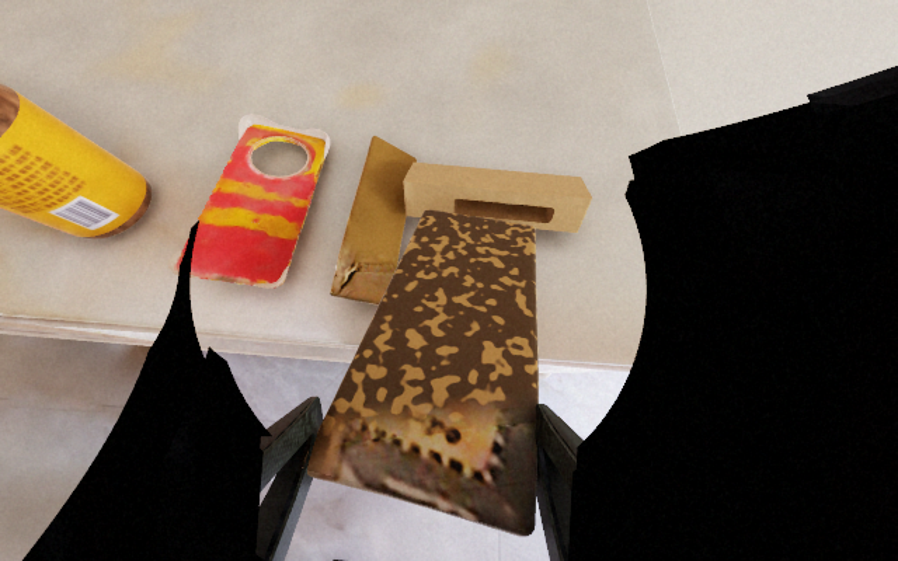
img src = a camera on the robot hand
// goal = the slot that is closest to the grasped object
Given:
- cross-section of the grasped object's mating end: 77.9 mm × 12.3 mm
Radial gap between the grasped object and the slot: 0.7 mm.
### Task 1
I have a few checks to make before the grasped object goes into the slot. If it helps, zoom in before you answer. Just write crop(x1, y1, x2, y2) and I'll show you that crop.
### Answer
crop(290, 81, 770, 561)
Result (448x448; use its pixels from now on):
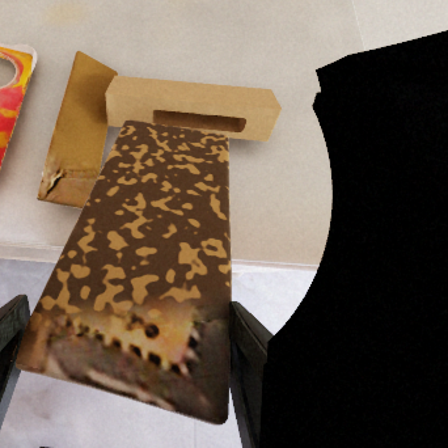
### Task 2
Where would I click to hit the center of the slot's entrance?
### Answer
(197, 121)
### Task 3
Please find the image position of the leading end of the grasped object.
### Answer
(175, 131)
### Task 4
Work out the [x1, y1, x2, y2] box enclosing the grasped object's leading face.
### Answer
[126, 117, 229, 145]
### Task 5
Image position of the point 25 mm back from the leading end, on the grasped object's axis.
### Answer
(170, 153)
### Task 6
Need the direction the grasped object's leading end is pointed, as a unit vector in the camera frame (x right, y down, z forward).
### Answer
[0.21, -0.72, 0.66]
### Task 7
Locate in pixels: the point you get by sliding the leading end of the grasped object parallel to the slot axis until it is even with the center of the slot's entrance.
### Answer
(176, 112)
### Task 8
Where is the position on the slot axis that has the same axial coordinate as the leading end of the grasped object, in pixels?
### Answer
(198, 140)
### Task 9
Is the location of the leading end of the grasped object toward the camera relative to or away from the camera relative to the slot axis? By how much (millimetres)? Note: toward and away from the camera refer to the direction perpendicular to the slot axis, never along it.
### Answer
Toward, 8 mm
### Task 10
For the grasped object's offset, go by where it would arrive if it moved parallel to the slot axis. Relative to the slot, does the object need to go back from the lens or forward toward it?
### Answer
Back from the lens, 8 mm.
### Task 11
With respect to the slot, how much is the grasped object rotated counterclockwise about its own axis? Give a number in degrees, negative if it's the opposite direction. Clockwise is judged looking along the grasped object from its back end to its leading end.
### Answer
-1
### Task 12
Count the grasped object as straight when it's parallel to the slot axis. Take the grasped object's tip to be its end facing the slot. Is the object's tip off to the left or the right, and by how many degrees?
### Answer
The right, 6°
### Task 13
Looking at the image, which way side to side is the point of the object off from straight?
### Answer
Right
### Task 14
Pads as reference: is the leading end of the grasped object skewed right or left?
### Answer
Right
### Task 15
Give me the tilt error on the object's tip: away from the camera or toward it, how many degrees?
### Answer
Toward the camera, 3°
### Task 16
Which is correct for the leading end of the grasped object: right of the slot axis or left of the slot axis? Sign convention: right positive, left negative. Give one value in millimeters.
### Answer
-17
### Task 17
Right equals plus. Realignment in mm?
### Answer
17 mm
